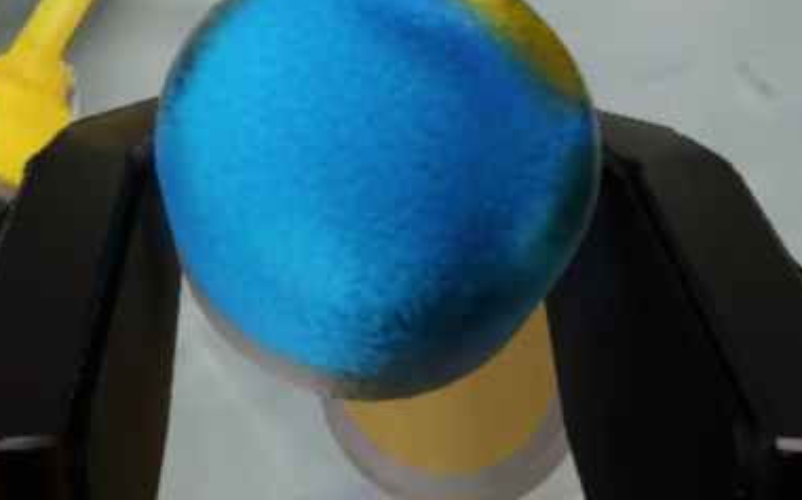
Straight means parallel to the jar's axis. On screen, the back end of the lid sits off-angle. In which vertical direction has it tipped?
Up

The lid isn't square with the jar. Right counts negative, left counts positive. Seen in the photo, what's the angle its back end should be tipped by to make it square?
11°

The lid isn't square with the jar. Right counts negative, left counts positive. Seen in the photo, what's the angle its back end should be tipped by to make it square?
11°

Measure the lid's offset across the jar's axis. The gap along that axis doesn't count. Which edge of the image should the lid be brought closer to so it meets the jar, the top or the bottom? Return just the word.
bottom

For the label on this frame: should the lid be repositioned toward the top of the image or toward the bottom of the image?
Bottom

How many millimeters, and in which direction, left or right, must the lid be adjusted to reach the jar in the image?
5.7 mm, right

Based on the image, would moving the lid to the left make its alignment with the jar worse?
Yes

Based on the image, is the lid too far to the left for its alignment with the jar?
Yes
